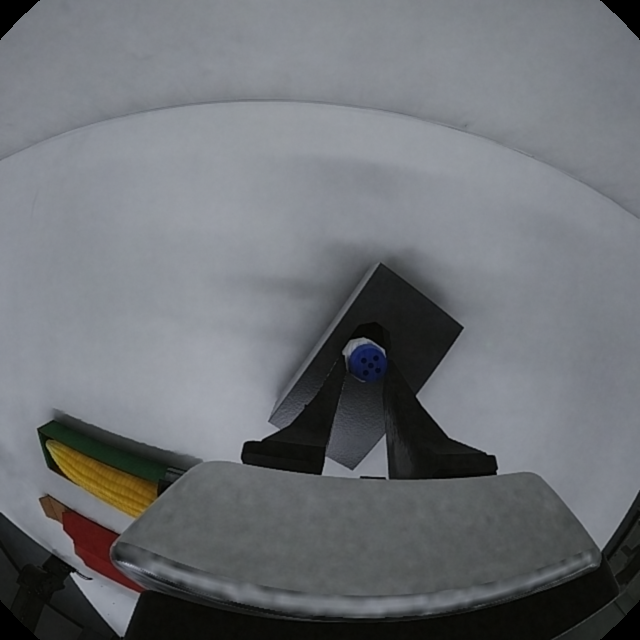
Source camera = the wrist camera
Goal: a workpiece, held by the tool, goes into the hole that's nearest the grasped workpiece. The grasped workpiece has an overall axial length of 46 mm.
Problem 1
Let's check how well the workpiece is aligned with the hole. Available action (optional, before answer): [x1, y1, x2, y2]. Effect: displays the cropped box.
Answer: [310, 300, 420, 410]
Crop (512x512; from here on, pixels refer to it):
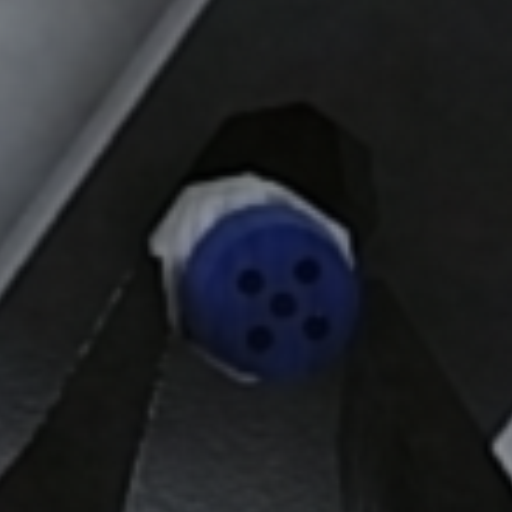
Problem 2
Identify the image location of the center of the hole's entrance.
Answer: (281, 202)
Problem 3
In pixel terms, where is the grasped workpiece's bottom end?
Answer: (230, 255)
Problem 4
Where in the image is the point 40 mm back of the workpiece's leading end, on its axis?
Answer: (274, 297)
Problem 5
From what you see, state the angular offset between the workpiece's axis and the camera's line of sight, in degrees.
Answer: 10.0°
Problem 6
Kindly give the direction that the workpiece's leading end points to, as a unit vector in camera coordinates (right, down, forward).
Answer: [0.01, 0.00, 1.00]
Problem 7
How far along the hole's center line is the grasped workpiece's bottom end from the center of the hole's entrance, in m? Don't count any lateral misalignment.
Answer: Can't tell exactly when looking along the axis: about 0.0000 to 0.0120 m. A side view would help.
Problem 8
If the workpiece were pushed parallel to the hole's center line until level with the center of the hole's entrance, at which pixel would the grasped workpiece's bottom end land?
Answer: (229, 252)
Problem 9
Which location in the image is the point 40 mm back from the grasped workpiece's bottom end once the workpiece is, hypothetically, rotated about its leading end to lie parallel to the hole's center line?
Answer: (273, 338)
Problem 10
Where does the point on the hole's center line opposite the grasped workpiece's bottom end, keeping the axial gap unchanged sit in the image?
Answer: (283, 205)
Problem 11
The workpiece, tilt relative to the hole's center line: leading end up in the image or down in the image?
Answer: Down
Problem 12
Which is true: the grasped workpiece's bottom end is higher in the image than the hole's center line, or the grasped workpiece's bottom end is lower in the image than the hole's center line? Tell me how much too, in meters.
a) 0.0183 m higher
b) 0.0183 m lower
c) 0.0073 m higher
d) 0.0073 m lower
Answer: d
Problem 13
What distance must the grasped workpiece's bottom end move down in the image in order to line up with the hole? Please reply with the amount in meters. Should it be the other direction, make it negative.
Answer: -0.0073
